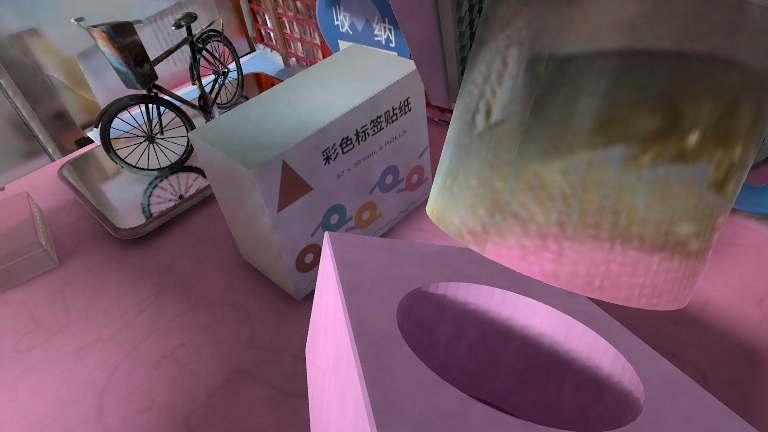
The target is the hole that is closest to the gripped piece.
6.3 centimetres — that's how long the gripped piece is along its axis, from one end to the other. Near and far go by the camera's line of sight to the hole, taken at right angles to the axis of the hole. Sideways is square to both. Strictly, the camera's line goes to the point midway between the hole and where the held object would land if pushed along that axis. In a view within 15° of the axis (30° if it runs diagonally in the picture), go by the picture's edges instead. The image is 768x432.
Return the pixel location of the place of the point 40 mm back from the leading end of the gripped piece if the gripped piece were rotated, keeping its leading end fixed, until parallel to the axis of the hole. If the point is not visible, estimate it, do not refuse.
(604, 42)
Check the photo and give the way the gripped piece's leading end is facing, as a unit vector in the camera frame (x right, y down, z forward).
[-0.24, 0.93, 0.26]
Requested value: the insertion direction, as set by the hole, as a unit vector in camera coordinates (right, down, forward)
[-0.19, 0.95, 0.26]
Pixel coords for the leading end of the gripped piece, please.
(543, 246)
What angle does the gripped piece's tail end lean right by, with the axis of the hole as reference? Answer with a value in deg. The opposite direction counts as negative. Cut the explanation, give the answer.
+3
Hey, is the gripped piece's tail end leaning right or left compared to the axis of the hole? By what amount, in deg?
right, 3°
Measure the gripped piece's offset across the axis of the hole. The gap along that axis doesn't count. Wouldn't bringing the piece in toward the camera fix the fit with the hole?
No
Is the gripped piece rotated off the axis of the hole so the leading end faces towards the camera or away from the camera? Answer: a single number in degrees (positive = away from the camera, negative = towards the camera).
-1
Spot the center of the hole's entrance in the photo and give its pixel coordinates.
(512, 338)
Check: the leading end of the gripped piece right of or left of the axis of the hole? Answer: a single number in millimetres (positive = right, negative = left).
+0.8
